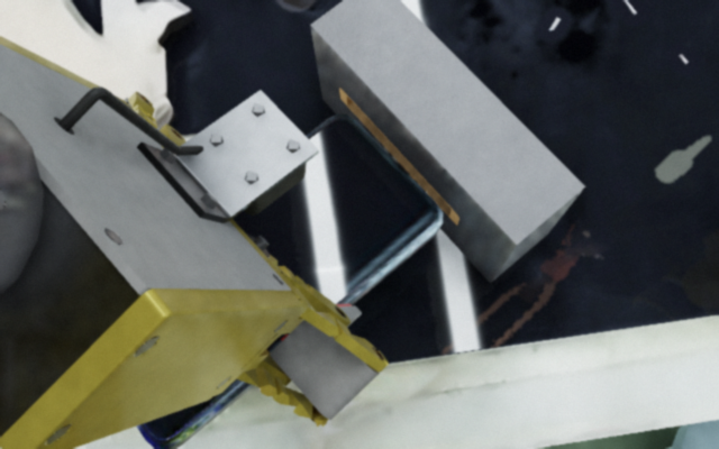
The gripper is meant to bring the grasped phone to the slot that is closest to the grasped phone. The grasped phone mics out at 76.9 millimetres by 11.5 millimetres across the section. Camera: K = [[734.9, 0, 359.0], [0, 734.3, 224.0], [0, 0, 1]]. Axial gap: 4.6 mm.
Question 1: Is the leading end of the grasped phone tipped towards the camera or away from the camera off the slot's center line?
away
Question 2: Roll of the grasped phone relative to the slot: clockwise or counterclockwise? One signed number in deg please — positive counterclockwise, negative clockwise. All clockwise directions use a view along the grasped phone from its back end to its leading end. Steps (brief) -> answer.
Across its leading end, its midline runs from (347, 117) to (443, 214)
Matched to the slot, that would run from (347, 117) to (444, 214)
So it's rolled about 1° clockwise
=> -1
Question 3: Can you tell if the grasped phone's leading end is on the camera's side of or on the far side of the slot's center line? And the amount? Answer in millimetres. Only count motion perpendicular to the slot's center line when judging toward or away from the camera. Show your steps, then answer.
Leading end at (394, 164), slot at (397, 155)
Gap along the axis ≈ 4.6 mm
Pushed straight in, it lands at (401, 159)
Its miss has a component of 1.0 px towards the camera
Scale that way ≈ 0.54 px/mm
Offset = 1.0 / 0.54 = 1.9 mm
=> camera's side, 1.9 mm
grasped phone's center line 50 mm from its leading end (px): (317, 227)
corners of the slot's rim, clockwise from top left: (346, 95), (451, 208), (449, 216), (347, 105)
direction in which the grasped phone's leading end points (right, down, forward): [0.73, -0.61, 0.31]
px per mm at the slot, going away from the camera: 0.5
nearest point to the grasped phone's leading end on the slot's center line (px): (390, 161)
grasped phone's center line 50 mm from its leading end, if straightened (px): (314, 228)
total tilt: 8°
